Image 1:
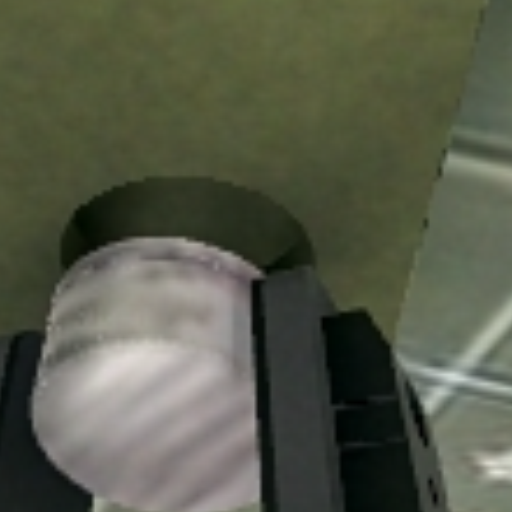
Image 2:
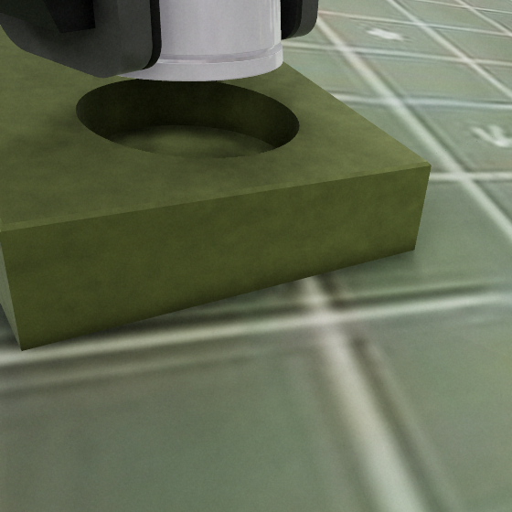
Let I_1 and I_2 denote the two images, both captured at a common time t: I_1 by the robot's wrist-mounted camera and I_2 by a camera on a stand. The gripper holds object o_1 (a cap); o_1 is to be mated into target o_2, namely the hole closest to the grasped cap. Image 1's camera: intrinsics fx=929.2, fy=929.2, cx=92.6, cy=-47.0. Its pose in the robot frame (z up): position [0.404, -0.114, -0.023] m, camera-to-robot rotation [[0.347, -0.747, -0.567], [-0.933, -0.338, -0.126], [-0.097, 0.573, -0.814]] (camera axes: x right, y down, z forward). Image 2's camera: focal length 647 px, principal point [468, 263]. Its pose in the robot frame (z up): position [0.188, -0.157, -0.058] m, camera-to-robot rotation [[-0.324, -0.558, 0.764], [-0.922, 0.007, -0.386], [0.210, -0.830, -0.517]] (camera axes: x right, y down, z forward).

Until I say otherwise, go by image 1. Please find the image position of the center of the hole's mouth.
[185, 263]
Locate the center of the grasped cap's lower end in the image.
[171, 325]
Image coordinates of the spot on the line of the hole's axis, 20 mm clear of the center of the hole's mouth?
[182, 402]
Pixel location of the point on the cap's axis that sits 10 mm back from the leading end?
[165, 393]
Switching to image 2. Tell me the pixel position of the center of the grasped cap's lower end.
[183, 57]
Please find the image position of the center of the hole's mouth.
[194, 113]
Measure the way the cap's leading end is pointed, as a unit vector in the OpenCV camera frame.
[-0.10, 0.87, 0.48]
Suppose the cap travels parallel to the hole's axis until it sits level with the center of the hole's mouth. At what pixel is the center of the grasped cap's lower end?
[184, 114]
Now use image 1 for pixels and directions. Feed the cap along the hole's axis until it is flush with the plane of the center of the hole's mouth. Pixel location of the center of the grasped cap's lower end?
[173, 261]
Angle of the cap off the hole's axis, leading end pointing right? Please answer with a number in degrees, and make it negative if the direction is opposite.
3
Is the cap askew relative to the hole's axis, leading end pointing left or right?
right
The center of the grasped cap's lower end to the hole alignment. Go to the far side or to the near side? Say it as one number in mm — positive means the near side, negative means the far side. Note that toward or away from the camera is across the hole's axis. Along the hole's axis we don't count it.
0
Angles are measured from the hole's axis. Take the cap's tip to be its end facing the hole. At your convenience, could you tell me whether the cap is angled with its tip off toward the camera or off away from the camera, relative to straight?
Away
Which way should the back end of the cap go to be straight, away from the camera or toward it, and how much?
Away from the camera, 7 degrees.
